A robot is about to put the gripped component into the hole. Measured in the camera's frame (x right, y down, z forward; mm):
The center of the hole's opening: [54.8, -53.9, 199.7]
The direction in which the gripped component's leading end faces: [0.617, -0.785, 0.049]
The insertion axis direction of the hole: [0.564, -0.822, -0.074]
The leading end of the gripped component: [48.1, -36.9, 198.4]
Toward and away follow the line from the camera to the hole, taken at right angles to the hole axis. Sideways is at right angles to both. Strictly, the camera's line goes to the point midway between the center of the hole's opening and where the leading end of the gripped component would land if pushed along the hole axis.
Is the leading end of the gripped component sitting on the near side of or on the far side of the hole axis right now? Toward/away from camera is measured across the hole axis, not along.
near side

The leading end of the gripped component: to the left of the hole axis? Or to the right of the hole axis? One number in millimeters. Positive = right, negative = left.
4

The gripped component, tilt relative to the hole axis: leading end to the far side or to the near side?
far side

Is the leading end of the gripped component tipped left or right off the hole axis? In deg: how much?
right, 3 deg
